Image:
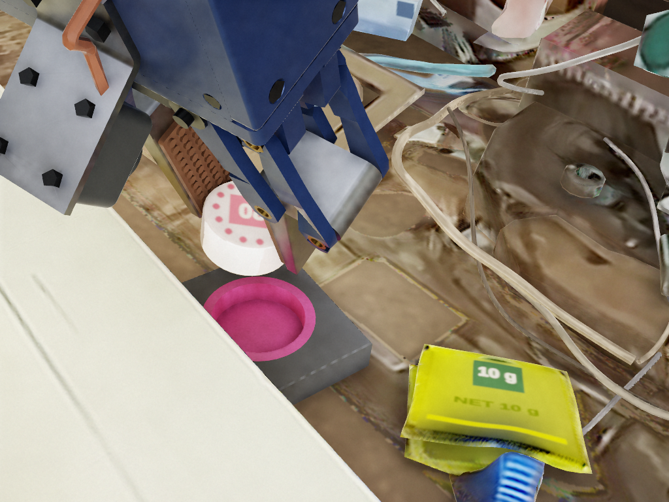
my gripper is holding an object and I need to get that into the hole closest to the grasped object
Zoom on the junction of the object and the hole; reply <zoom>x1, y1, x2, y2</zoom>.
<zoom>130, 180, 350, 400</zoom>
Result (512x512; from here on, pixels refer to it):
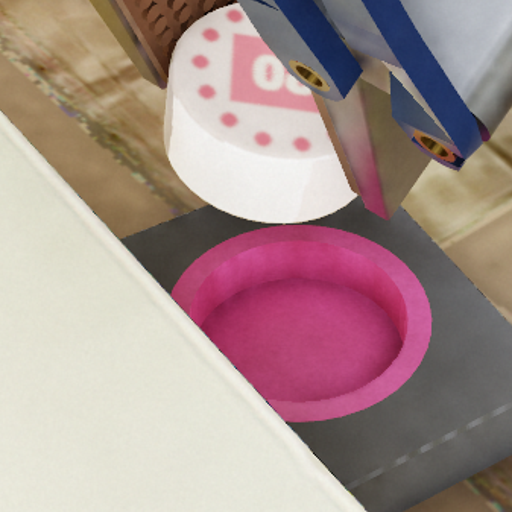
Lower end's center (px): (271, 139)
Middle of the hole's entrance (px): (299, 317)
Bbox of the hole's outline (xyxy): [189, 241, 407, 401]
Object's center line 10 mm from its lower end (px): (279, 98)
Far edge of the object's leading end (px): (274, 63)
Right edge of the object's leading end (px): (376, 149)
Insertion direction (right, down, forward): [-0.08, 0.74, 0.67]
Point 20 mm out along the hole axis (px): (301, 232)
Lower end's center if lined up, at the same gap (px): (301, 205)
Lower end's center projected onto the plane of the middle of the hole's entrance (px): (270, 251)
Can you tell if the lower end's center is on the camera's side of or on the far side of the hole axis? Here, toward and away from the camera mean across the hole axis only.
Far side
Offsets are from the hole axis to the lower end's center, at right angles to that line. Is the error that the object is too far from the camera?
Yes
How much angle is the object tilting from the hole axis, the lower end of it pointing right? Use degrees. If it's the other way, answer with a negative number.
-7
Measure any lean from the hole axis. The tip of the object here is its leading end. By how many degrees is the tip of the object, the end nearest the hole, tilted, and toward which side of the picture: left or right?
7° to the left
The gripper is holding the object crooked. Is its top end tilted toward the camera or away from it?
toward
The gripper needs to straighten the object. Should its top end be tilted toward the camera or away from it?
away
